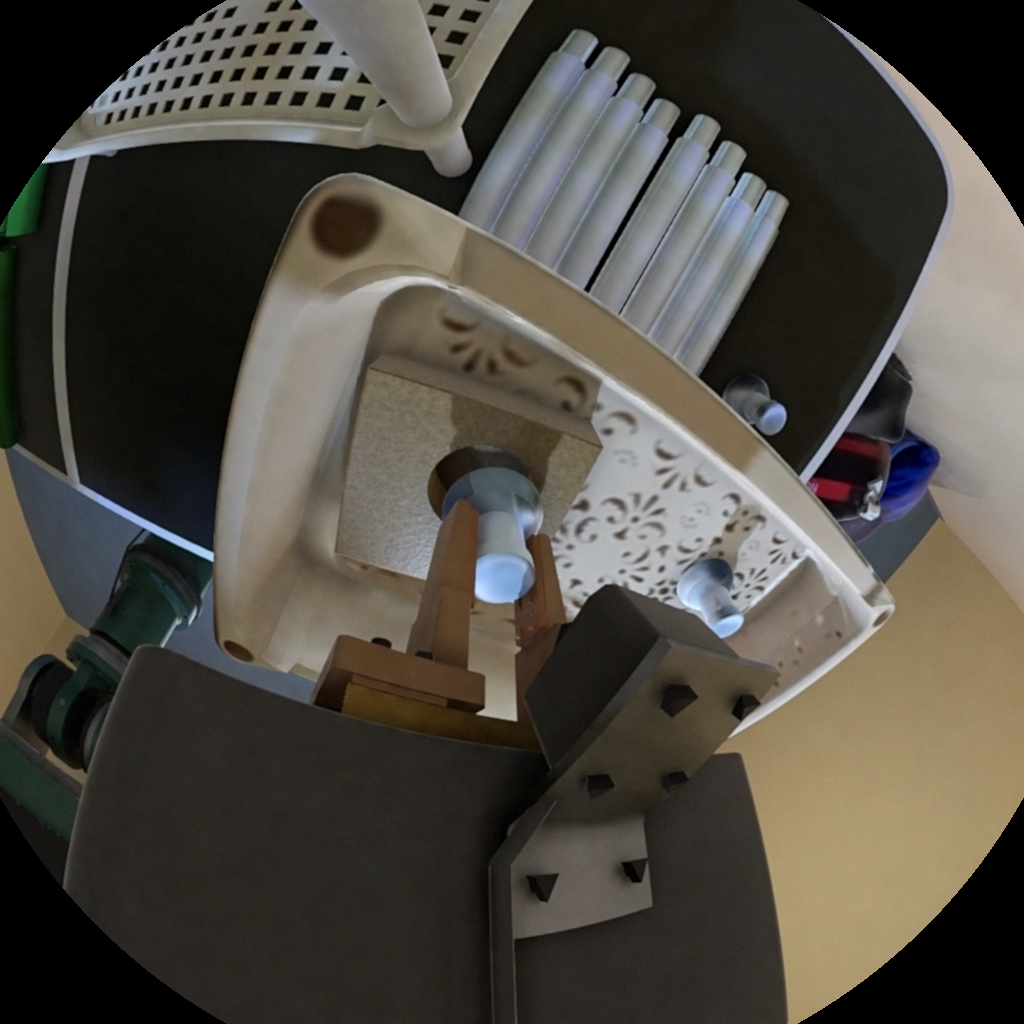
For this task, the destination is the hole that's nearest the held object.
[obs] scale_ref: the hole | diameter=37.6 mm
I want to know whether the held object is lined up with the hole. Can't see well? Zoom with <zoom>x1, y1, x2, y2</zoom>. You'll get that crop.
<zoom>340, 370, 610, 640</zoom>
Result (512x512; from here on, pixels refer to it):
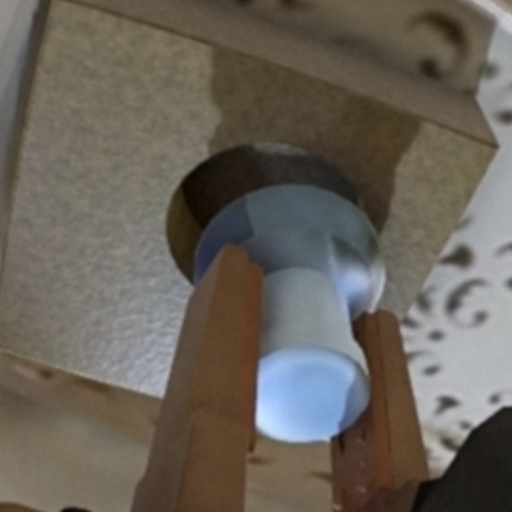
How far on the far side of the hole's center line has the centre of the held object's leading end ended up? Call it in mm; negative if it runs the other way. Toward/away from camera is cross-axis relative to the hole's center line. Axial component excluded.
2.0
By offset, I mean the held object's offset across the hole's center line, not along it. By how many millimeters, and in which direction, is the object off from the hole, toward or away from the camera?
2.0 mm away from the camera
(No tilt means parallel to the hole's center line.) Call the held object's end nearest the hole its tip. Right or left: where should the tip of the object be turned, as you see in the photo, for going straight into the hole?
right
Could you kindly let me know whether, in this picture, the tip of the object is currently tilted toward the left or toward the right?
The tip is tilted toward the left.
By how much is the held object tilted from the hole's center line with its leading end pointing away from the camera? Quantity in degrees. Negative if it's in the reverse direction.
1
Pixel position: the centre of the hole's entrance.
(266, 234)
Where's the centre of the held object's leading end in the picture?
(288, 267)
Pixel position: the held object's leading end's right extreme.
(380, 267)
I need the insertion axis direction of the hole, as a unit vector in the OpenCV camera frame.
[-0.02, -0.57, 0.82]
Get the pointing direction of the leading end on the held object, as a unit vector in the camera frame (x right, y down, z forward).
[-0.11, -0.57, 0.82]
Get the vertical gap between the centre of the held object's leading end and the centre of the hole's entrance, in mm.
7.2
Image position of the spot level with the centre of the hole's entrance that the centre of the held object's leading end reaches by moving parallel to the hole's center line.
(289, 245)
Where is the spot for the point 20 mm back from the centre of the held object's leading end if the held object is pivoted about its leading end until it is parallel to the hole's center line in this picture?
(286, 339)
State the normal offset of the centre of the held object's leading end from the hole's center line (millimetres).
4.8
